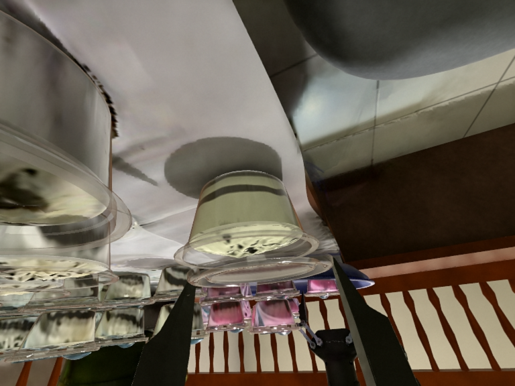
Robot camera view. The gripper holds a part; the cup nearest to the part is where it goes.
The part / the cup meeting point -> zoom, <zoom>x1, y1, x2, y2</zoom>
<zoom>110, 126, 370, 386</zoom>
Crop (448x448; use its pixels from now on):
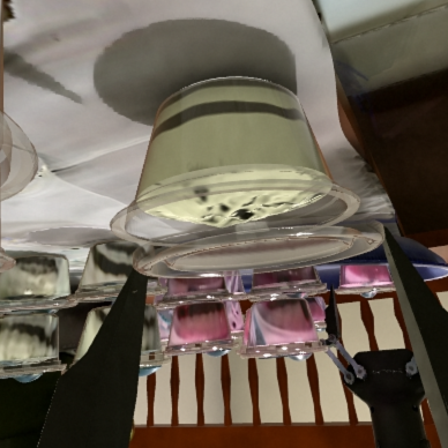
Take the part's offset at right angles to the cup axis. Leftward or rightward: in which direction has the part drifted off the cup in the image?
Rightward
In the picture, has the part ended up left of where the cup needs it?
No
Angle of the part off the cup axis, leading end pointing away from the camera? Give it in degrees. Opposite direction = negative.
0.6
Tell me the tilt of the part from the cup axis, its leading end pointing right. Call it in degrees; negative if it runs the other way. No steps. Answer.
-0.1
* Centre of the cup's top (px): [238, 224]
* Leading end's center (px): [259, 246]
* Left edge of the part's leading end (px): [137, 260]
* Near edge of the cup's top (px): [231, 188]
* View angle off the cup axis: 78.2°
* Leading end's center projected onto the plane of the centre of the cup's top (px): [257, 225]
